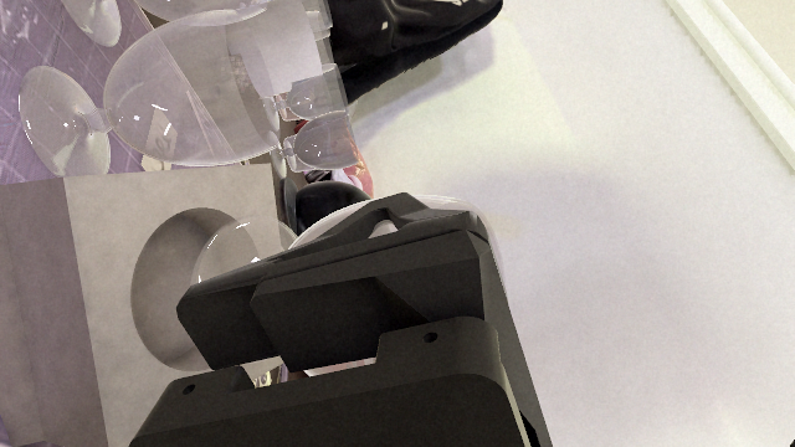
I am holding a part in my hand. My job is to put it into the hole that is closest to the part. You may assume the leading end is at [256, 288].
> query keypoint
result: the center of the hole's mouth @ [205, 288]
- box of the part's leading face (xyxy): [188, 214, 310, 363]
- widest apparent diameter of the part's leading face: 150 px
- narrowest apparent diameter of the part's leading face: 120 px
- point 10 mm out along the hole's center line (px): [222, 289]
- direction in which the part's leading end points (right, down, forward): [-0.80, 0.01, 0.60]
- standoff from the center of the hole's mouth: 7 mm
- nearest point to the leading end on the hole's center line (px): [216, 288]
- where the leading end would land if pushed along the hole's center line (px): [245, 287]
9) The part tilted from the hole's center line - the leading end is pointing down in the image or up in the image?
up
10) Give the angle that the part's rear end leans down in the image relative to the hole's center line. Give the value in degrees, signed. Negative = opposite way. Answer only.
+2.1
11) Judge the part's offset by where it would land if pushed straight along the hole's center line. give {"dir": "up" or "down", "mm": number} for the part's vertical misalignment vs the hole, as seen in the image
{"dir": "up", "mm": 1}
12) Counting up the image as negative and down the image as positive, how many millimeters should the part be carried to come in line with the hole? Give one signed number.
+1 mm
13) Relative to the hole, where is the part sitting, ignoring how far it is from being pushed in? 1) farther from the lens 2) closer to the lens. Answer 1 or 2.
1
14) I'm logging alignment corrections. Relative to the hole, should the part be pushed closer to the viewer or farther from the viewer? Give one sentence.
It should be pushed closer to the viewer.
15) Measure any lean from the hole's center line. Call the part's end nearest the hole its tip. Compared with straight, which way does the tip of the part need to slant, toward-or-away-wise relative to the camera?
Toward the camera
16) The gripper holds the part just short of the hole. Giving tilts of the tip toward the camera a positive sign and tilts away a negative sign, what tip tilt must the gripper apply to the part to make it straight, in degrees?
+7.8°
